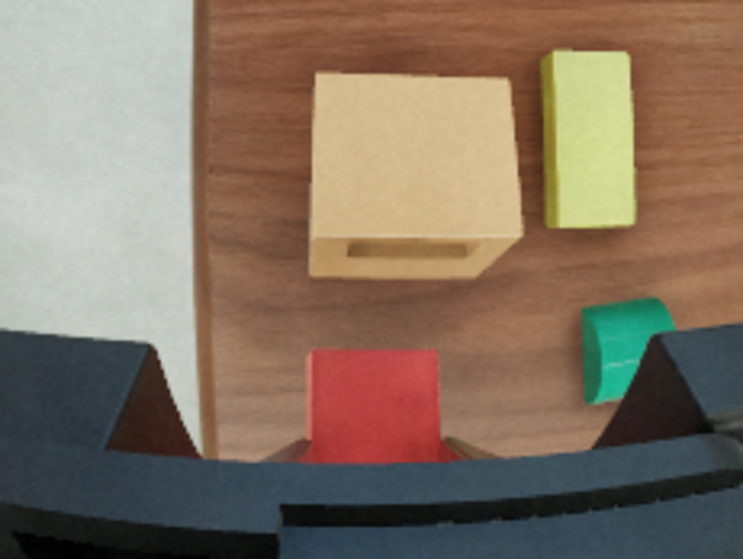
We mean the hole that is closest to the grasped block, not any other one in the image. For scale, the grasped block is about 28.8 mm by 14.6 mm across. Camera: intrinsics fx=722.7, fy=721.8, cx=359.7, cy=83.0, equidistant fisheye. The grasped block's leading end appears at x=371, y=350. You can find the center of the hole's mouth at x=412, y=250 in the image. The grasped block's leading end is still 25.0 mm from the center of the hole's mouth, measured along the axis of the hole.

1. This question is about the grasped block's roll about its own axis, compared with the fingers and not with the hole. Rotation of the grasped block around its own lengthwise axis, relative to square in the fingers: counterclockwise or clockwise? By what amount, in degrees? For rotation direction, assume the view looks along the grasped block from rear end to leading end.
9 degrees clockwise
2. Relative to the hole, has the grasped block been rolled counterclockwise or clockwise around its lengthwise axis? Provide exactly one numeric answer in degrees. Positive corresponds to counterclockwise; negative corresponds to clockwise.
-4
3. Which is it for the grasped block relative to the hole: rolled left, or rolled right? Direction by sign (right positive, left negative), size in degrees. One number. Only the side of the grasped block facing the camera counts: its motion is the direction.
4
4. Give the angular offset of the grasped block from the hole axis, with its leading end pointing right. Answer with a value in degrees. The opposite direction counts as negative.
0
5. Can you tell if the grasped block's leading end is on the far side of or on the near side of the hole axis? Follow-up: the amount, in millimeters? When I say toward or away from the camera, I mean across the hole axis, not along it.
Unclear from this view: probably between 16.0 mm to the near side and 1.0 mm to the near side. I'd look again from closer, or from another side.
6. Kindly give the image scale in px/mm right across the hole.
4.1
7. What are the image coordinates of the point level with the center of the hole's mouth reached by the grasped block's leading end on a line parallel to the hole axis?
x=370, y=246
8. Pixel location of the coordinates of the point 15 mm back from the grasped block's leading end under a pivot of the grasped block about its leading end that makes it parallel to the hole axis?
x=371, y=414
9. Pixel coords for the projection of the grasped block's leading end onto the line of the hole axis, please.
x=414, y=351
